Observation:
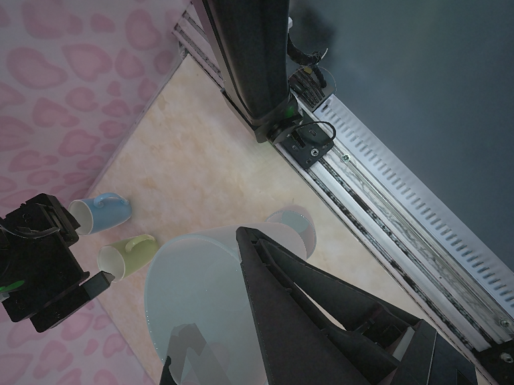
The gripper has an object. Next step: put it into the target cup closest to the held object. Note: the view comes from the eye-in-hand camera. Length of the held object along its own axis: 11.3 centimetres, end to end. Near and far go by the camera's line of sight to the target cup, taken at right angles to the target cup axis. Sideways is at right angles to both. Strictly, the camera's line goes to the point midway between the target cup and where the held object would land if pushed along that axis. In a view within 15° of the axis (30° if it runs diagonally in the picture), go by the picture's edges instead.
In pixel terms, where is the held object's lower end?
(277, 251)
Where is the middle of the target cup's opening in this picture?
(287, 238)
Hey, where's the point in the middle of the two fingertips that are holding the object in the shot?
(212, 283)
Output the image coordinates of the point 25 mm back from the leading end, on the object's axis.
(268, 259)
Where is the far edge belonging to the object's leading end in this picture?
(266, 274)
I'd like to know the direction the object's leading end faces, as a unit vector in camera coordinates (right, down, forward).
[0.43, 0.00, 0.90]
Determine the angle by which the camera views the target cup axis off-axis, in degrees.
21
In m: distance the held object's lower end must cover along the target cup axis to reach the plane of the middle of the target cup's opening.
Can't tell exactly from this far: probably 0.075 to 0.104 m. A closer look would help.
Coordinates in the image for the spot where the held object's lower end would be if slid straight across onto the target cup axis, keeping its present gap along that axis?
(275, 264)
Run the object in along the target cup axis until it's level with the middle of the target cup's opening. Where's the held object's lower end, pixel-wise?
(288, 228)
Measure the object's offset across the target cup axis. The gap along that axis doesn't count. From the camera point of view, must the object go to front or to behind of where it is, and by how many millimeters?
To behind, 14 mm
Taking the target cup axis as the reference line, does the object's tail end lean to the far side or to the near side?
Near side
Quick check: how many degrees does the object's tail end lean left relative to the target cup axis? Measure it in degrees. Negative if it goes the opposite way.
+10
